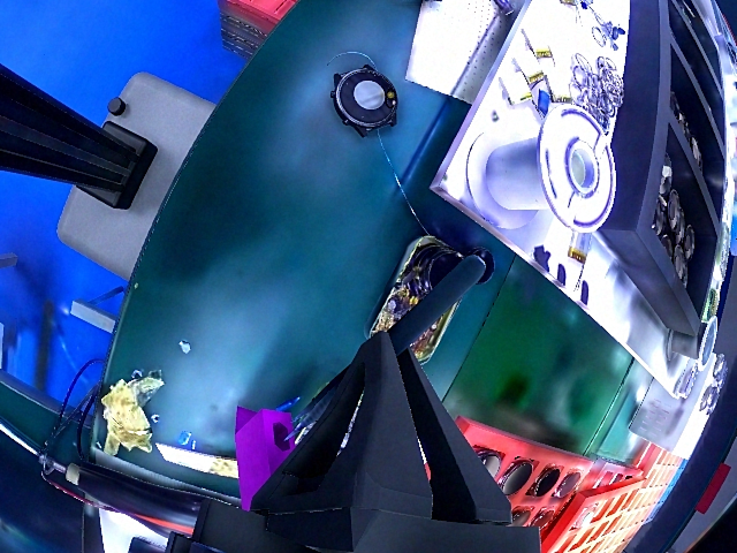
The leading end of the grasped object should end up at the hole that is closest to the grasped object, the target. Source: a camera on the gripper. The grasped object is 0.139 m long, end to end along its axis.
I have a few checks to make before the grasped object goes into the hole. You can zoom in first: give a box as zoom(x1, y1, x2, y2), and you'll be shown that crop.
zoom(240, 370, 360, 490)
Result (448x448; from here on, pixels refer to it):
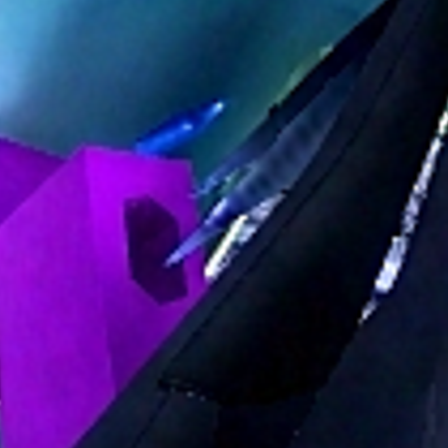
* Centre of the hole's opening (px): (154, 249)
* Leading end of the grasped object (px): (178, 230)
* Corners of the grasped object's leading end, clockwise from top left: (189, 194), (195, 197), (167, 267), (161, 264)
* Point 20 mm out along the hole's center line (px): (218, 199)
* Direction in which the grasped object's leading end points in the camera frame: [-0.60, 0.66, 0.45]
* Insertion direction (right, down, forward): [-0.62, 0.66, 0.42]
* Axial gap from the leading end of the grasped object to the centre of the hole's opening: 6 mm
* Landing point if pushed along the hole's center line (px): (161, 243)
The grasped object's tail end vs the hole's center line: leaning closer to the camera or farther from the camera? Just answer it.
Closer
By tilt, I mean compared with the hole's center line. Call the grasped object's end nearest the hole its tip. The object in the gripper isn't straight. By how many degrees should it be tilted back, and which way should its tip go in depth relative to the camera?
2°, tip toward the camera
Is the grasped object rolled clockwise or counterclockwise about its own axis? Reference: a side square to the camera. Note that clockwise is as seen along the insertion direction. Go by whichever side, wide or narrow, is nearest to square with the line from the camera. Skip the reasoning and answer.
Counterclockwise
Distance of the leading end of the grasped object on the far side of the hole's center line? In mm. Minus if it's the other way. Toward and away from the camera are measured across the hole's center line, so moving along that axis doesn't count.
2
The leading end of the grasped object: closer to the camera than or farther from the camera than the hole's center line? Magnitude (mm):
Farther, 2 mm
